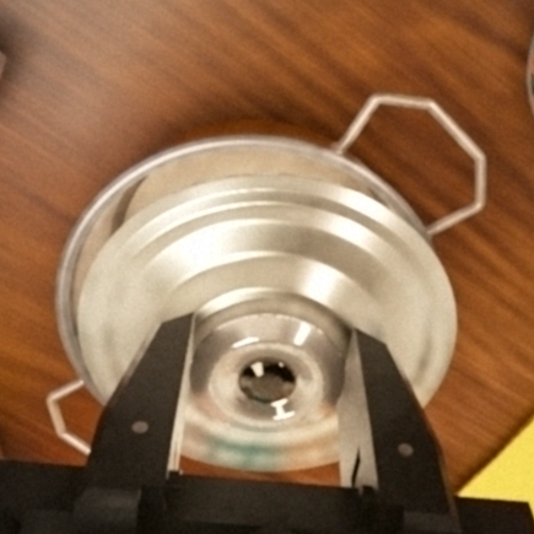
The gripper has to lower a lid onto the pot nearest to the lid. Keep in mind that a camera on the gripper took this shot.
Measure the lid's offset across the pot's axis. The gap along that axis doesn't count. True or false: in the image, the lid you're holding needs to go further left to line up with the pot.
True
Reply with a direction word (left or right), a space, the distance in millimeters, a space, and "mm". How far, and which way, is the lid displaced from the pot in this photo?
right 4.4 mm
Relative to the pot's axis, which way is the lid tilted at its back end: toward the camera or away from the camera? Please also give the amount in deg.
4.5 degrees away
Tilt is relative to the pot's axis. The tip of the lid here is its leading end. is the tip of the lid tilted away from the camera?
no
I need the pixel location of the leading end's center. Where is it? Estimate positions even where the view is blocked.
[268, 337]
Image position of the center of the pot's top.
[251, 320]
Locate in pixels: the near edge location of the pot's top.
[256, 134]
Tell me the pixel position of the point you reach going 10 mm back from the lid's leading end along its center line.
[267, 364]
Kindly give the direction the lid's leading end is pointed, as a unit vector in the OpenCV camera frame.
[-0.02, -0.53, 0.85]
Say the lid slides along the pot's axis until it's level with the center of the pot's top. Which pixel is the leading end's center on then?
[268, 319]
